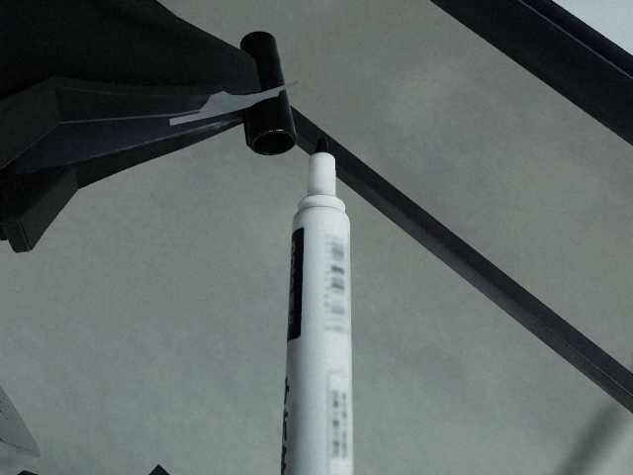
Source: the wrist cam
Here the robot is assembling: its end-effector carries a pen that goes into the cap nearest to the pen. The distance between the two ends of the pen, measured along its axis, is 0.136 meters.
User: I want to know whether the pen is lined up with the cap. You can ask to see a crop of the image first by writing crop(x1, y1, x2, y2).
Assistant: crop(200, 70, 410, 280)
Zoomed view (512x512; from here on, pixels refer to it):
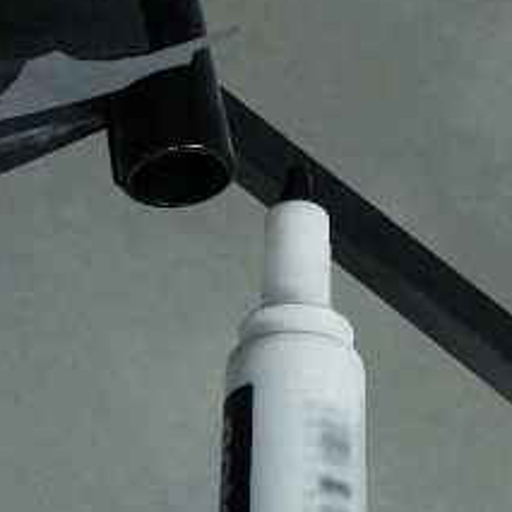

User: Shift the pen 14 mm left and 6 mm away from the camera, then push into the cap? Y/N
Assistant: No. Swing the pen's back end 10° right and 8° away from the camera, pivoting on its leading end. Then make that move, and push it straight in.
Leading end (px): (297, 164)
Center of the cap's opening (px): (178, 179)
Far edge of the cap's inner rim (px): (184, 202)
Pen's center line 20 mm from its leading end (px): (295, 312)
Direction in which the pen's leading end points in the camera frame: [0.02, -0.89, 0.46]
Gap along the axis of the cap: 4 mm
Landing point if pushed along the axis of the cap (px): (292, 133)
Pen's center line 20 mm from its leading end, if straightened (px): (327, 320)
